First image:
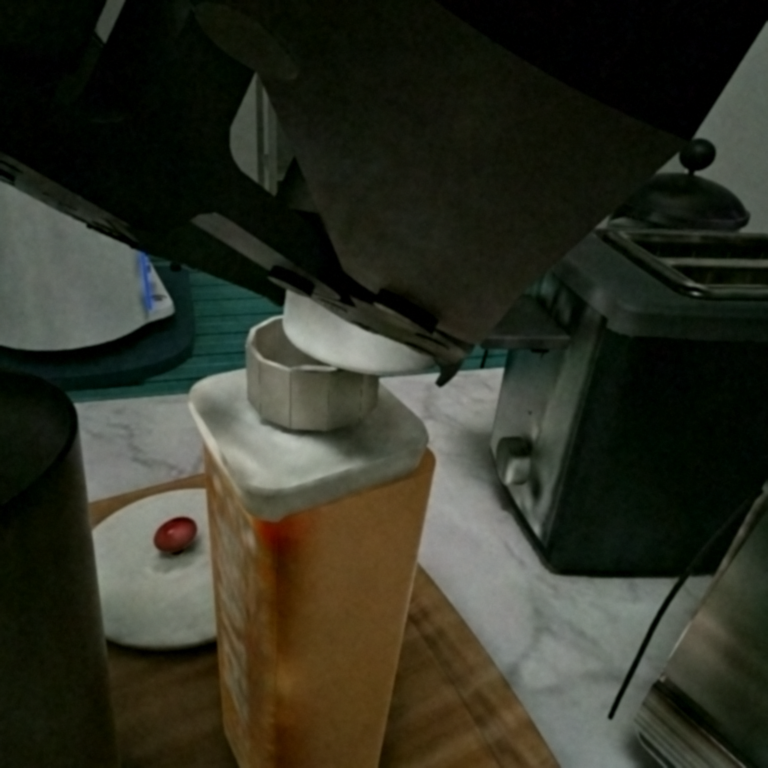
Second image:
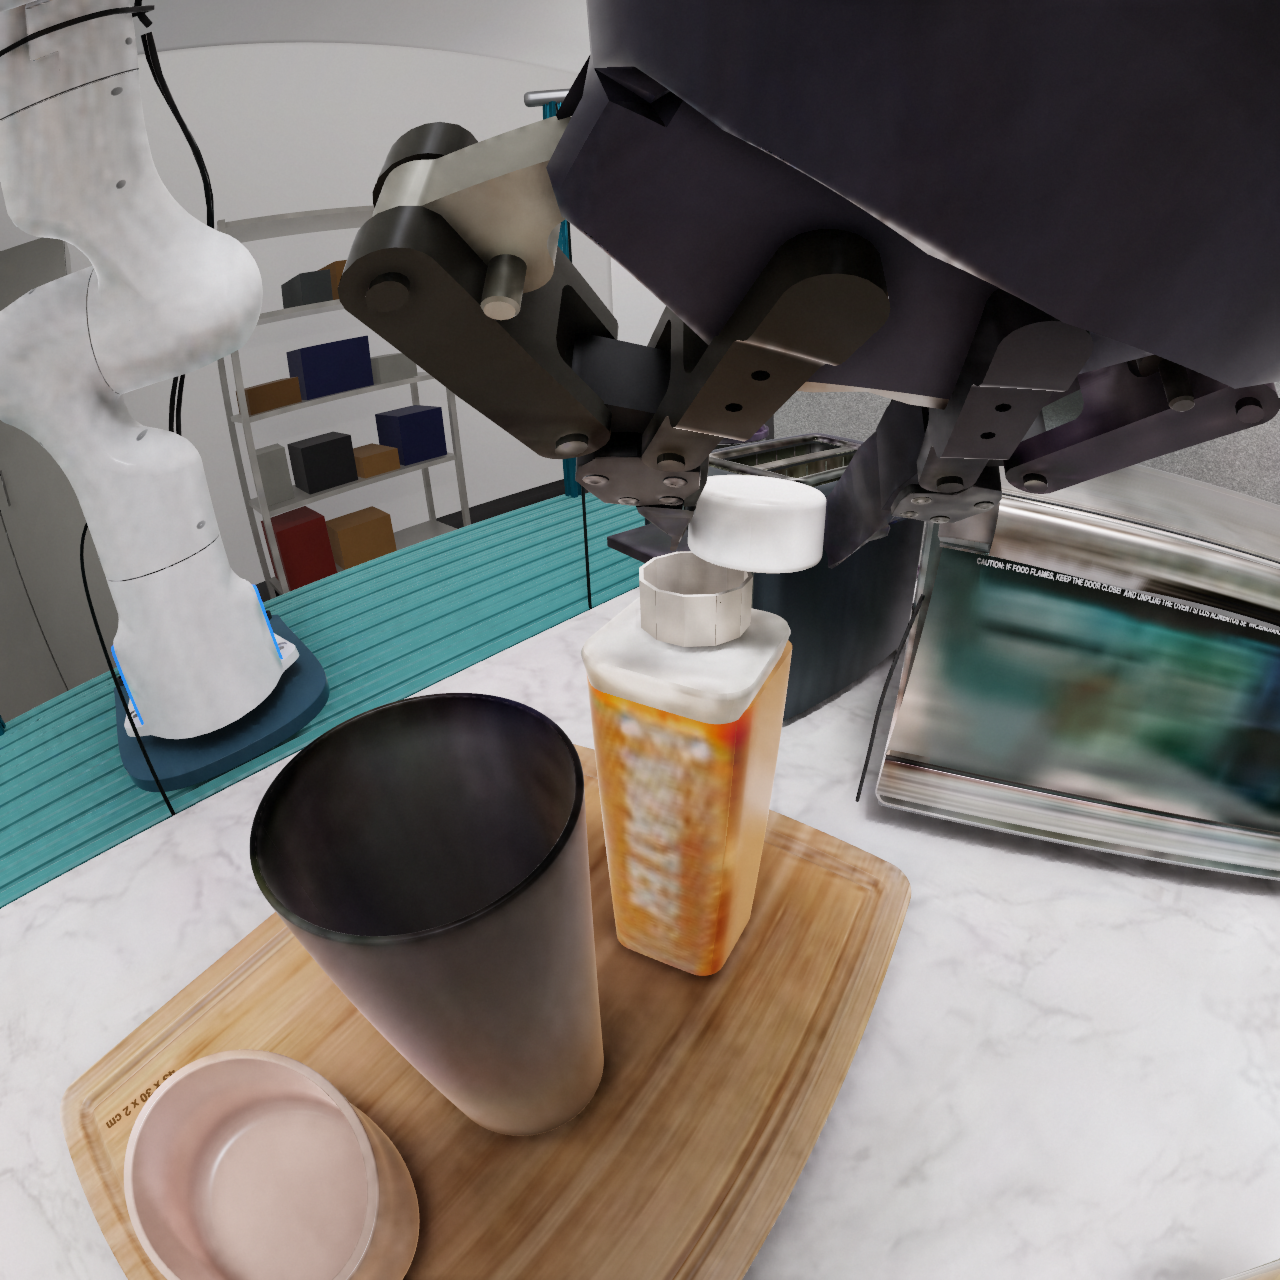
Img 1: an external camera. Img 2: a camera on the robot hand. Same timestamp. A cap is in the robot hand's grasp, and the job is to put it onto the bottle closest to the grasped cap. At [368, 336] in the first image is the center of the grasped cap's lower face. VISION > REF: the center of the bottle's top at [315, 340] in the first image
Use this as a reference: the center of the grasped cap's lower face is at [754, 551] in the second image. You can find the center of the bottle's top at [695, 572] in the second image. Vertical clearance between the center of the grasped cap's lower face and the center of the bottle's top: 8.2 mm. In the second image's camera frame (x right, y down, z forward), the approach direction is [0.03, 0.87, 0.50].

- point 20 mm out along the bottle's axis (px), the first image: [316, 270]

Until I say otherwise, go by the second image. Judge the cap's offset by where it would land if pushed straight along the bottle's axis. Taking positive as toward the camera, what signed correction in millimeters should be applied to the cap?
-1.4 mm

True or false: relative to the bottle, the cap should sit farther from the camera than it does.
True
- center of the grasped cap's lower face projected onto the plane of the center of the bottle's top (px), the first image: [366, 365]

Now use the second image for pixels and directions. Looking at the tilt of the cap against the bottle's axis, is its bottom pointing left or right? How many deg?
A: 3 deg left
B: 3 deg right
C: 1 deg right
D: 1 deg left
A
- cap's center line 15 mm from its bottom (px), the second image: [758, 505]
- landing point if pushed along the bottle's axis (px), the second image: [753, 575]

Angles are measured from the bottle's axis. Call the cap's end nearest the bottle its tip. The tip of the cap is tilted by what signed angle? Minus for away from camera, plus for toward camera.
+4°
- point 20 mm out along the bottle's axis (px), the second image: [695, 512]

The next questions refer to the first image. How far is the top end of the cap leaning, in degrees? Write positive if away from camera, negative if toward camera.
+2°

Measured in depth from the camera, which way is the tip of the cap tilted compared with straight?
Toward the camera
